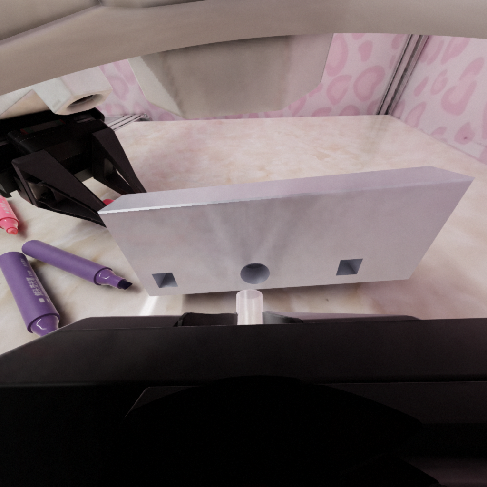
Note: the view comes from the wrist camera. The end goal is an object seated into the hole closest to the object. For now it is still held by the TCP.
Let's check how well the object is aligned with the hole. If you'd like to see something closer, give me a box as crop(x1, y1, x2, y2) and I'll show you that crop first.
crop(200, 250, 300, 350)
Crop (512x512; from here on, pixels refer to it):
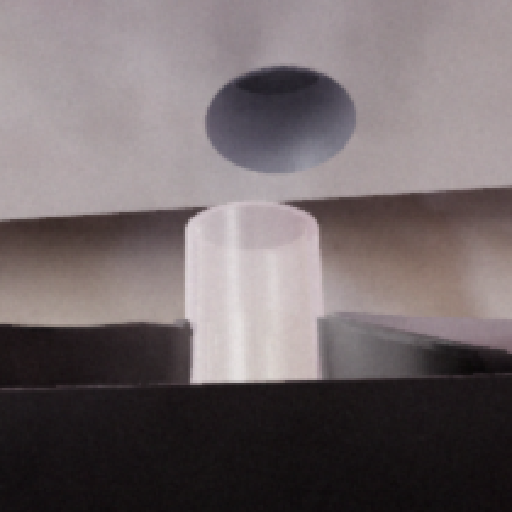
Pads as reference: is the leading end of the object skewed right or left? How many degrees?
0.3 degrees right
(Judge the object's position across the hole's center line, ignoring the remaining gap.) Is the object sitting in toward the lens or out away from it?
out
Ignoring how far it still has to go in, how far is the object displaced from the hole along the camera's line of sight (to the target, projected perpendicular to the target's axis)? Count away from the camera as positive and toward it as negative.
+11.6 mm
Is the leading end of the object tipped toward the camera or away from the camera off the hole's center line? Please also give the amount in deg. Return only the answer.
15.8 degrees toward
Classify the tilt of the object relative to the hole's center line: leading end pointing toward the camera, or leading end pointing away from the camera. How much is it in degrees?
15.8 degrees toward
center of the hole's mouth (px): (280, 122)
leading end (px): (251, 228)
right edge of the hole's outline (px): (356, 118)
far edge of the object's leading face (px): (254, 253)
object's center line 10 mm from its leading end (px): (254, 318)
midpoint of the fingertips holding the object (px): (257, 393)
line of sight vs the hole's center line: 45.6 degrees
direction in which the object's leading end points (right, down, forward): [-0.01, -0.78, 0.62]
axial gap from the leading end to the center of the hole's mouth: 5.1 mm
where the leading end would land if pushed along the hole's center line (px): (250, 193)
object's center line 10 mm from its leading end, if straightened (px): (255, 306)
